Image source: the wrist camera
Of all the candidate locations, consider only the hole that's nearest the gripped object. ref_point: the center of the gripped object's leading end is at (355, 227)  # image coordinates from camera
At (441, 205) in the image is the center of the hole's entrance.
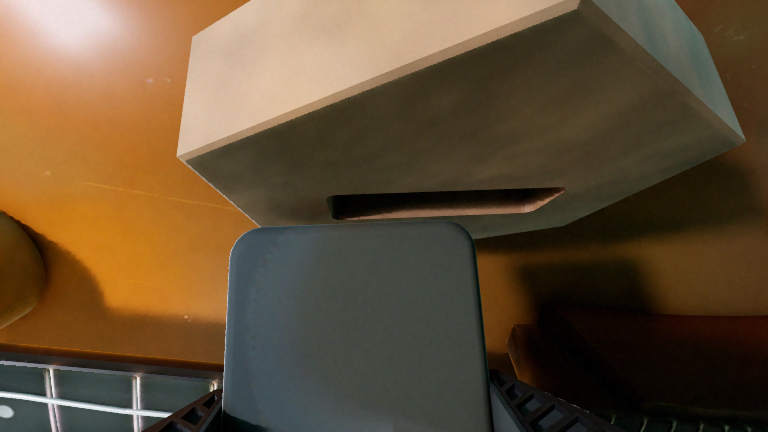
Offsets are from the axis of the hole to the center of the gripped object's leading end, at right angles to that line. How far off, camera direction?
6.9 mm too close to the camera.
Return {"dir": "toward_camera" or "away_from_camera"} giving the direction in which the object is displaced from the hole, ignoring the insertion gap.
{"dir": "toward_camera"}
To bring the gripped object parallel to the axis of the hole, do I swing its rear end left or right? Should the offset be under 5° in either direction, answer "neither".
neither
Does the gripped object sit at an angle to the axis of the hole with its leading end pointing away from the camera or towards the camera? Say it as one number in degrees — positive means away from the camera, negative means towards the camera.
-5
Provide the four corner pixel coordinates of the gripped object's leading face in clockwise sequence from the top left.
(241, 225), (462, 217), (446, 228), (263, 236)
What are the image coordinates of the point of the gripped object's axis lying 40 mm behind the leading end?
(359, 384)
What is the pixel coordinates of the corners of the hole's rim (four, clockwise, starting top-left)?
(324, 195), (572, 186), (531, 212), (332, 220)
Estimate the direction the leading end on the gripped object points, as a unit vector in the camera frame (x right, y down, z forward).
[-0.05, -0.98, 0.20]
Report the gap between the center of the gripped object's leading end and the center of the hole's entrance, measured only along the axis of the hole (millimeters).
6.7 mm
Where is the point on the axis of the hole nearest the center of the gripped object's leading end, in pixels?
(444, 227)
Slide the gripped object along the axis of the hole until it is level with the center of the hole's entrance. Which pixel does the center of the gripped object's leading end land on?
(354, 204)
